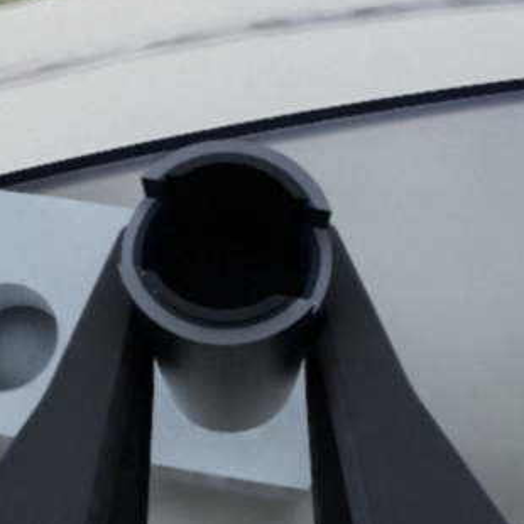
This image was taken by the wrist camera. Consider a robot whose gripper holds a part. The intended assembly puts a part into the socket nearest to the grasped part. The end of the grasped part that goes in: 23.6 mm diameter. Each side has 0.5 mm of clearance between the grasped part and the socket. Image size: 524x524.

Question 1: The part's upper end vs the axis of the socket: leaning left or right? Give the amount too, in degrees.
1 degree left

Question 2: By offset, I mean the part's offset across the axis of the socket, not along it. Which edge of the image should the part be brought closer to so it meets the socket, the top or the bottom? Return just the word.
top

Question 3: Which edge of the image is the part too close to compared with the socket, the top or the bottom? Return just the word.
bottom

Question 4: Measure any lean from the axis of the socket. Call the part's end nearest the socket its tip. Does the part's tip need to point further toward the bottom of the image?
Yes

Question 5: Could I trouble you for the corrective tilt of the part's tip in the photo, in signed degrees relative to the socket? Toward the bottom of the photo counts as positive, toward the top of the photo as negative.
+2°

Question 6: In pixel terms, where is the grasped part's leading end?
[230, 367]

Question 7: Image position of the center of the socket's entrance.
[227, 375]

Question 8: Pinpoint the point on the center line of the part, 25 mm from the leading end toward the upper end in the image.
[229, 329]

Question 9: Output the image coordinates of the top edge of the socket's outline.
[227, 319]

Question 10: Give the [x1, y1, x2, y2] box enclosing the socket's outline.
[168, 319, 286, 433]

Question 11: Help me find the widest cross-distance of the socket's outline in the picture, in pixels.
118

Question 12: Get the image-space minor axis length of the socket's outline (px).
113

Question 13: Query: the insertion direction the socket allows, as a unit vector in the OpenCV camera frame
[-0.02, 0.31, 0.95]

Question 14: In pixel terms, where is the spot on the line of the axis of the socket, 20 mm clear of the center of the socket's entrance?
[228, 347]

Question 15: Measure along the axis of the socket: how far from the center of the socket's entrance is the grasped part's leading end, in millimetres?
Can't tell exactly from nearly end-on: probably 12 to 30 mm. A side view would help.

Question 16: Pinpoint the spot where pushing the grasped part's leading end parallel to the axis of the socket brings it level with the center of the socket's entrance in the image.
[228, 398]

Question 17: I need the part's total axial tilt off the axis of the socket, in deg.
3
